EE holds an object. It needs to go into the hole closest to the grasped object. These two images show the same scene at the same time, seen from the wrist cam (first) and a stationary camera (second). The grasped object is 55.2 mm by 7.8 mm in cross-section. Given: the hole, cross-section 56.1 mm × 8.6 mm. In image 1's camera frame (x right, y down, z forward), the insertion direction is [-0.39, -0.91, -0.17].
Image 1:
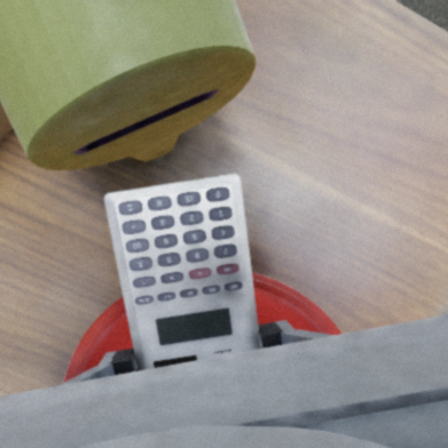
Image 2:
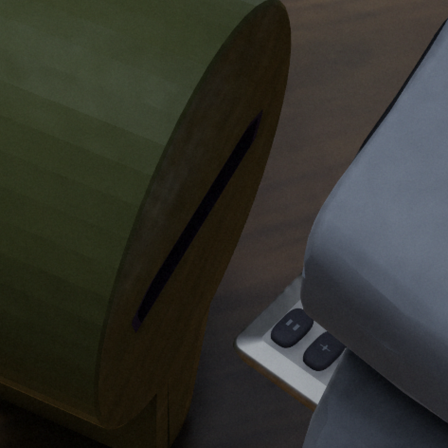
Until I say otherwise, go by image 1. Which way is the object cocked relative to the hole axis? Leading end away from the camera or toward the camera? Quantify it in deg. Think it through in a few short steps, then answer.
If it were straight, the object would be seen about 84° from end-on
It's seen about 85° from end-on
Its tail end leans 85 - 84 = 1° away from the camera, so its leading end points toward the camera
=> toward, 1°

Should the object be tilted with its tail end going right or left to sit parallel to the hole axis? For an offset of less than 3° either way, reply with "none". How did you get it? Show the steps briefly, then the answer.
Leading end at (171, 183)
50 mm back along its center line: (190, 301)
If it were straight, that would be at (218, 294)
The difference has a component of 28.6 px left
At about 2.34 px/mm, that's 28.6 / 2.34 = 12.2 mm
Its tail end leans asin(12.2 / 50) = 14° that way, so its leading end points right
=> right
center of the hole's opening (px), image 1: (145, 122)
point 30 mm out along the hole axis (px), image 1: (176, 195)
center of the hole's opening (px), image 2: (199, 216)
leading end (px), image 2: (315, 262)
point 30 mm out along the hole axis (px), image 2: (340, 273)
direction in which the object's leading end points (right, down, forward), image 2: [-0.76, -0.51, 0.40]
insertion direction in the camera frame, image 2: [-0.90, -0.35, 0.27]
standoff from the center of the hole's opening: 24.8 mm
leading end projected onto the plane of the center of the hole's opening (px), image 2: (200, 215)
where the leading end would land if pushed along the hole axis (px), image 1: (145, 122)

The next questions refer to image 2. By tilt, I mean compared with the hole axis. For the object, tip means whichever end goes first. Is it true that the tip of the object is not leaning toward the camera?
Yes

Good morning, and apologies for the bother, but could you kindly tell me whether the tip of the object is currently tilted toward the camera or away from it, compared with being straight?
Away
